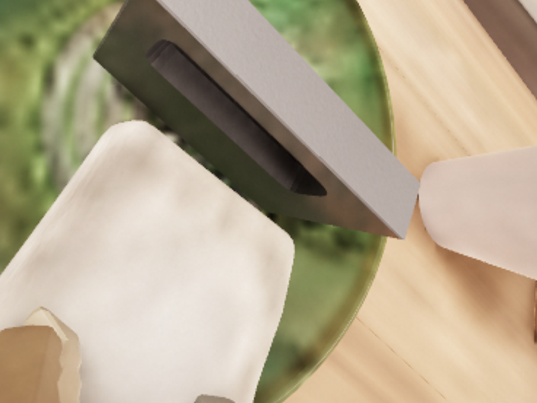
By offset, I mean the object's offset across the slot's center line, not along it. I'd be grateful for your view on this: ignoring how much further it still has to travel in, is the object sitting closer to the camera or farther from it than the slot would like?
farther
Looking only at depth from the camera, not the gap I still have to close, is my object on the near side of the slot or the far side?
It's on the far side.
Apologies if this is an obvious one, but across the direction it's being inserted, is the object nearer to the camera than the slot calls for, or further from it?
further
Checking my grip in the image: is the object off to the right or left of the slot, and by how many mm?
Right, 4 mm
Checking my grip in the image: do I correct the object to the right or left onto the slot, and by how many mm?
Left, 4 mm
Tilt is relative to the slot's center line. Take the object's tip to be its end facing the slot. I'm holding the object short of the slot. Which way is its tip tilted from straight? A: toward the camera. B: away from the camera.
B
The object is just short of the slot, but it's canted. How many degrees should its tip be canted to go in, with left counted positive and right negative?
-6°
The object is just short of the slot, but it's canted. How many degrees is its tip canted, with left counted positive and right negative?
+6°
